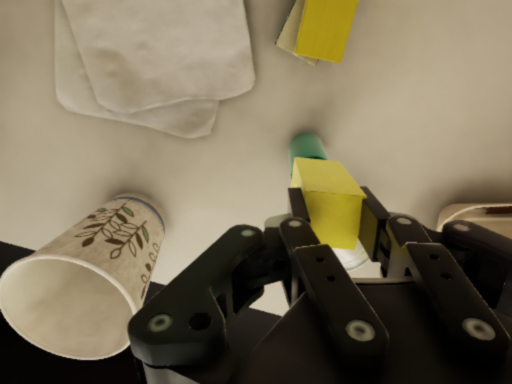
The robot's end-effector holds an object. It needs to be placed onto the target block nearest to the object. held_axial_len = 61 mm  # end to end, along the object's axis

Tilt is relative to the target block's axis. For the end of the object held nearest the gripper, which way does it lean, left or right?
right
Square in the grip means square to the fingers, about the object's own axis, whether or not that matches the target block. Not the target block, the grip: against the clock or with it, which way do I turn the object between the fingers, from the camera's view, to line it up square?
against
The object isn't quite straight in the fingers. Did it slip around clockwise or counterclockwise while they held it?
It slipped around clockwise, 7 degrees.
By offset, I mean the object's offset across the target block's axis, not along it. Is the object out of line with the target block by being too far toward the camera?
No
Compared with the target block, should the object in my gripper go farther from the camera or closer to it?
It should go closer to the camera.
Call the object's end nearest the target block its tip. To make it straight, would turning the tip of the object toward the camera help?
Yes
